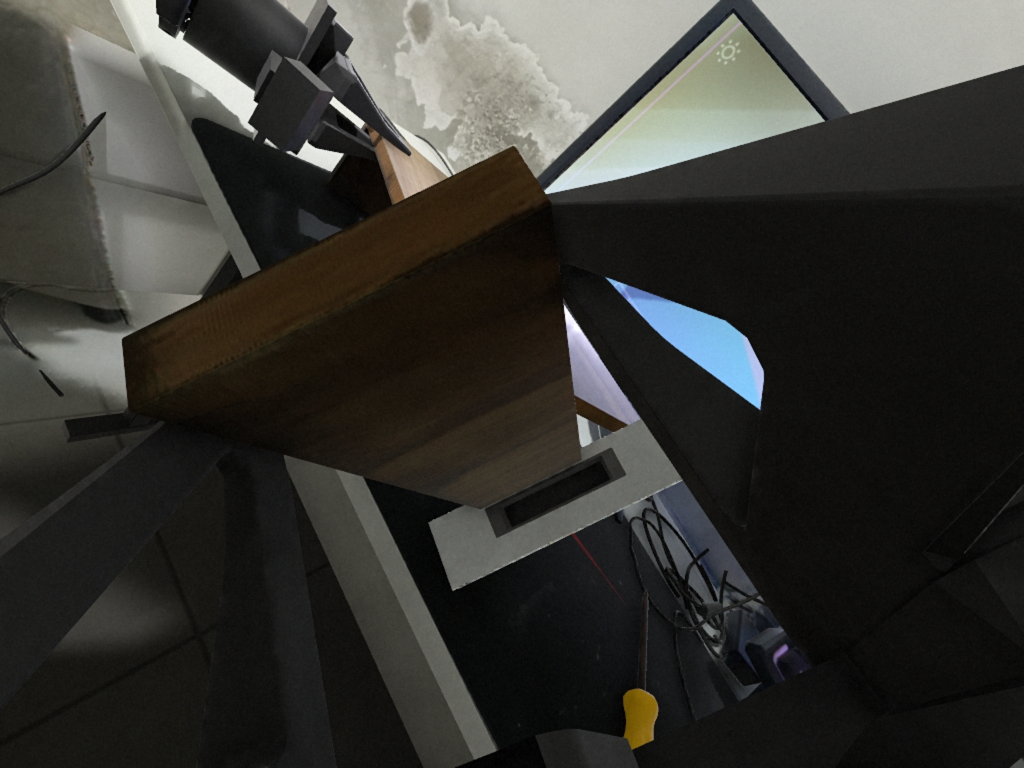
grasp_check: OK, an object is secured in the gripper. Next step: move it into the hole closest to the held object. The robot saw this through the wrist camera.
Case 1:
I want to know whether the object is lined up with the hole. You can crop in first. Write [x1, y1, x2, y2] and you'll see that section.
[330, 210, 710, 590]
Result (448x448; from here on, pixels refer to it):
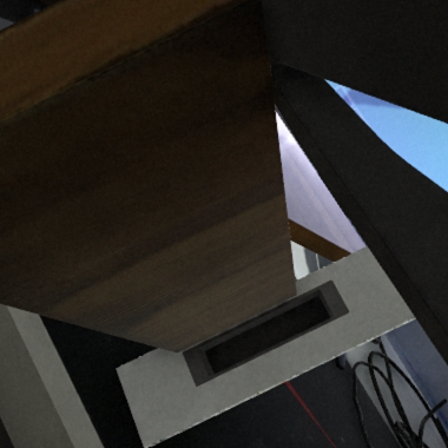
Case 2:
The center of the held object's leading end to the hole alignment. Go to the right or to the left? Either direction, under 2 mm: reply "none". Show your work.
Leading end at [231, 312], hole at [264, 332]
Gap along the axis ≈ 1.7 mm
Pushed straight in, it lands at [232, 312]
Its miss has a component of 32.3 px to the left
Scale that way ≈ 2.03 px/mm
Offset = 32.3 / 2.03 = 15.9 mm
Final answer: Right
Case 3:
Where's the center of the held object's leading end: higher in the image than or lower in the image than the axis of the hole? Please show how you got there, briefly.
Leading end at [231, 312], hole at [264, 332]
Gap along the axis ≈ 1.7 mm
Pushed straight in, it lands at [232, 312]
Its miss has a component of 20.8 px toward the top of the picture
Scale that way ≈ 2.08 px/mm
Offset = 20.8 / 2.08 = 10.0 mm
Final answer: Higher
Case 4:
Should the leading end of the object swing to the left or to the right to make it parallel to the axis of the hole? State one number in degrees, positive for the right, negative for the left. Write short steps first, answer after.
Leading end at [231, 312]
50 mm back along its center line: [214, 294]
If it were straight, that would be at [214, 296]
The difference has a component of 0.1 px to the left
At about 2.45 px/mm, that's 0.1 / 2.45 = 0.0 mm
Its tail end leans asin(0.0 / 50) = 0° that way
Final answer: 0
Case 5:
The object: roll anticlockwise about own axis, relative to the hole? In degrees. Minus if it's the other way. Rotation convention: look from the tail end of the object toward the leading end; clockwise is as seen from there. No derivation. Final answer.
0
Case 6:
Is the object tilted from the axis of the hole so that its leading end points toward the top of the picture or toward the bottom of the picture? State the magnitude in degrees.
Down, 1°
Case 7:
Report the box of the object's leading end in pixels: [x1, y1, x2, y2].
[167, 271, 297, 353]
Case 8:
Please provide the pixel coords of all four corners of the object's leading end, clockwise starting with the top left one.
[167, 328], [285, 271], [297, 294], [177, 353]
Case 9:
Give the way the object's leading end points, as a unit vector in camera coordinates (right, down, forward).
[0.17, 0.33, 0.93]
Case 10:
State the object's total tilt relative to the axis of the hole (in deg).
1°
